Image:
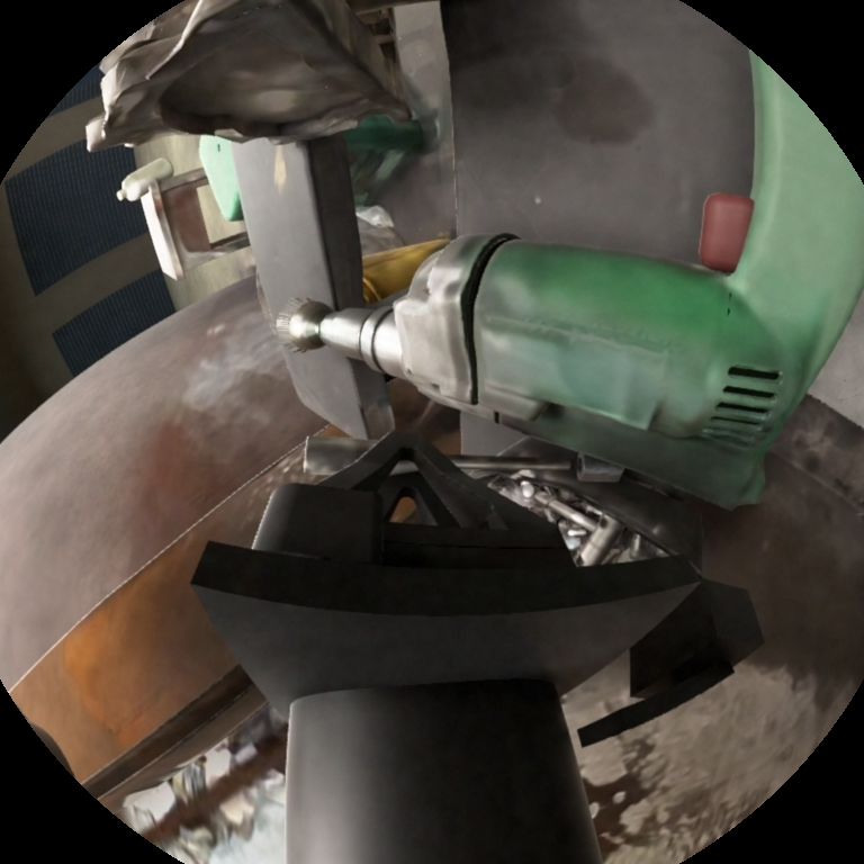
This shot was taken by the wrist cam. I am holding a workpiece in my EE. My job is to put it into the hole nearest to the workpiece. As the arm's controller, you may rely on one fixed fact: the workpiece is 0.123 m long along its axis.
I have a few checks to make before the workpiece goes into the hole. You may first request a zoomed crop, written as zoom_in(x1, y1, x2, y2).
zoom_in(490, 420, 610, 540)
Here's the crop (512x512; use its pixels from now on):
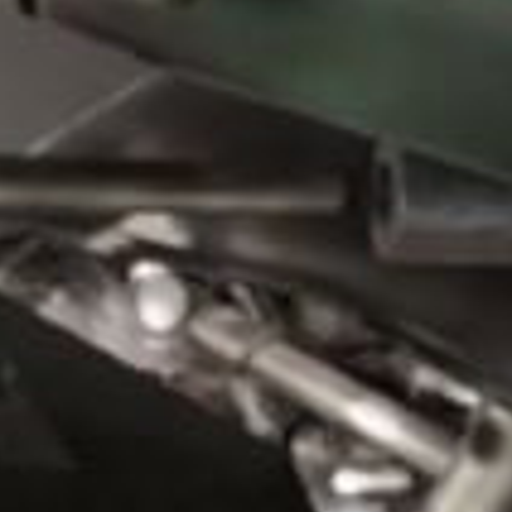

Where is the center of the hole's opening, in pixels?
x=385, y=195

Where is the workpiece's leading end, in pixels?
x=351, y=190

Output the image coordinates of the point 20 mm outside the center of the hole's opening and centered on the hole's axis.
x=218, y=188

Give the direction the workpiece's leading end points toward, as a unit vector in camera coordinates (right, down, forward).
[0.96, 0.06, 0.26]

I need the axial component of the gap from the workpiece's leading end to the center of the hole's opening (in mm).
4

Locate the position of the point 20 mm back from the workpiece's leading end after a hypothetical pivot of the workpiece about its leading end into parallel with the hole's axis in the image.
x=183, y=183

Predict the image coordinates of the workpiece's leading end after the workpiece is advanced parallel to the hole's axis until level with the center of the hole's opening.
x=384, y=191

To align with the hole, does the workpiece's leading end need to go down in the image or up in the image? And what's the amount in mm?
0 mm

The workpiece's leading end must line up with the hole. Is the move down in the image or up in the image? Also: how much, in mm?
0 mm

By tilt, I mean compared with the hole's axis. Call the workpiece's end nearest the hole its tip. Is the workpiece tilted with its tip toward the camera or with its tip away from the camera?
It's tilted 26° with its tip away from the camera.

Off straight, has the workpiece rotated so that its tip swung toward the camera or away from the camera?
Away from the camera

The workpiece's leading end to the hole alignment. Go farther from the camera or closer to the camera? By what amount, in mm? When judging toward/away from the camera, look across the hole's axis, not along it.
Hard to tell from this view: probably between 4 mm closer and 7 mm farther. A closer look or another angle would help.
